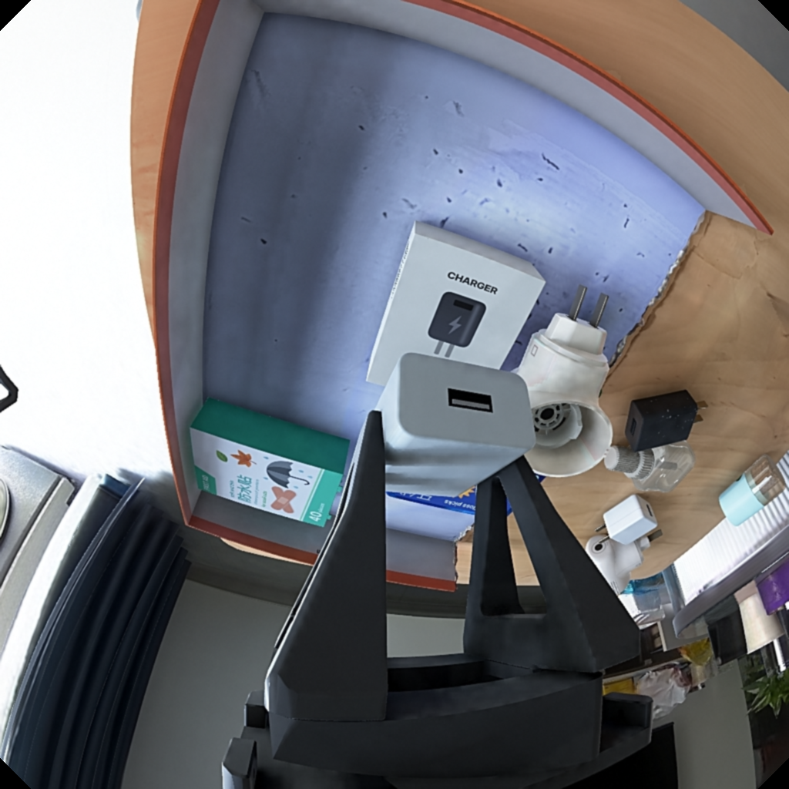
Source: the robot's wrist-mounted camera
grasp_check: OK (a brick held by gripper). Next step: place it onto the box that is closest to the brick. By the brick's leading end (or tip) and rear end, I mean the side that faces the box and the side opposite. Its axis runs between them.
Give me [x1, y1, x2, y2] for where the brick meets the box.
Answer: [230, 60, 650, 480]
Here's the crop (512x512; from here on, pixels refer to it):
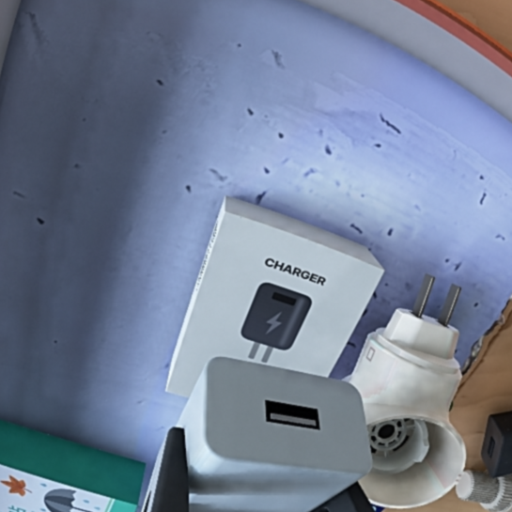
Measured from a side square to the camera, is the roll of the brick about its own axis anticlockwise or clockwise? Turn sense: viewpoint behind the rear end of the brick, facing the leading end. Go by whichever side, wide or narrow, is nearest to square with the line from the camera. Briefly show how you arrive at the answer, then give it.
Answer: Across its leading end, its midline runs from (184, 406) to (311, 427)
Square to the camera, that would run from (183, 419) to (319, 414)
So it's rolled about 22° clockwise
=> Clockwise
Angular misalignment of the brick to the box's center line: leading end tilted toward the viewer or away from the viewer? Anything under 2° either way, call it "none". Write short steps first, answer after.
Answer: Leading end at (251, 417)
20 mm back along its center line: (253, 487)
If it were straight, that would be at (253, 472)
The difference has a component of 19.4 px away from the viewer
At about 2.76 px/mm, that's 19.4 / 2.76 = 7.0 mm
Its rear end leans asin(7.0 / 20) = 20° that way, so its leading end points toward the viewer
=> Toward
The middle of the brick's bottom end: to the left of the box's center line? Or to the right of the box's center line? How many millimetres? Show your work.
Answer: Leading end at (251, 417), box at (268, 333)
Gap along the axis ≈ 43.7 mm
Pushed straight on, it lands at (247, 336)
Its miss has a component of 21.7 px to the left
Scale that way ≈ 2.89 px/mm
Offset = 21.7 / 2.89 = 7.5 mm
=> Left, 7.5 mm
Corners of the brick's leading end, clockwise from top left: (210, 352), (356, 382), (277, 460), (166, 445)
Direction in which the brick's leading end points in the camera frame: [0.02, -0.86, 0.51]
